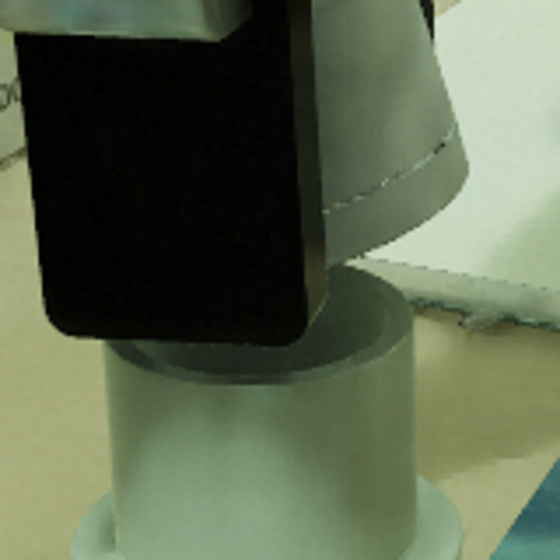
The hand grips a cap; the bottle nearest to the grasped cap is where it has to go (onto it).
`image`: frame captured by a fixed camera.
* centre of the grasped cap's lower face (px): [290, 216]
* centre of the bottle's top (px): [257, 316]
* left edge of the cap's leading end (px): [110, 265]
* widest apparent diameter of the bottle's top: 314 px
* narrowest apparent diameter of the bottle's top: 131 px
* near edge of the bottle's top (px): [259, 385]
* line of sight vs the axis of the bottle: 65 degrees
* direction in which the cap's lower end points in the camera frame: [0.25, 0.89, 0.38]
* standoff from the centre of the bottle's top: 5.1 mm
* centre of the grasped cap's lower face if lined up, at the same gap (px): [255, 258]
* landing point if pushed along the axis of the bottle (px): [292, 273]

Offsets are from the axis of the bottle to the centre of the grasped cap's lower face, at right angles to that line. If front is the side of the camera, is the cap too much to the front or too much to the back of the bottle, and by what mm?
Too much to the back, 8.2 mm.

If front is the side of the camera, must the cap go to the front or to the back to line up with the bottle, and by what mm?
To the front, 8.2 mm.

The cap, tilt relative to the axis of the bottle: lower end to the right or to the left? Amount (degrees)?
right, 14 degrees

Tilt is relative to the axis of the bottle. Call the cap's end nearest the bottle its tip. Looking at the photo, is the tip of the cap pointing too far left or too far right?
It's pointing too far right.

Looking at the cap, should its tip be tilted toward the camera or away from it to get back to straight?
away

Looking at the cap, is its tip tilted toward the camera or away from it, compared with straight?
toward
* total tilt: 14 degrees
